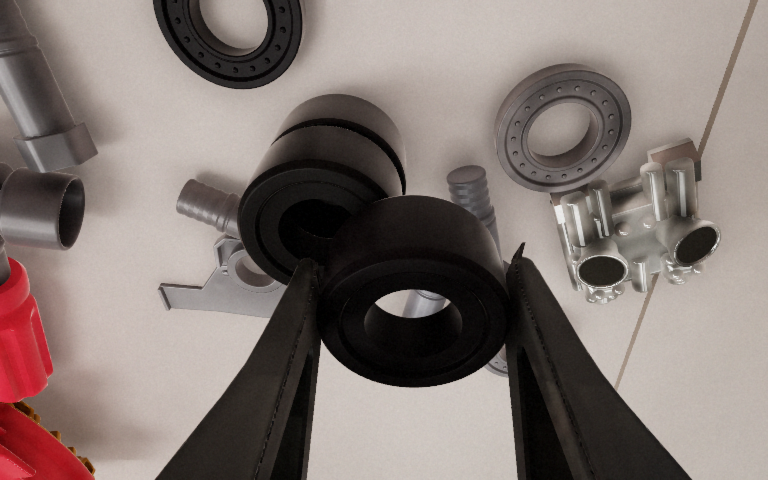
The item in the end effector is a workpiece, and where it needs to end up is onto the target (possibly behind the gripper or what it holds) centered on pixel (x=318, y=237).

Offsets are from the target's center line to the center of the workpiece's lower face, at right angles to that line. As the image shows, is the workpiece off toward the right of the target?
Yes
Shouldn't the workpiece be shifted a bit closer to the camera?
Yes
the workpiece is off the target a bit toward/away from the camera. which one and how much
away, 2.5 mm
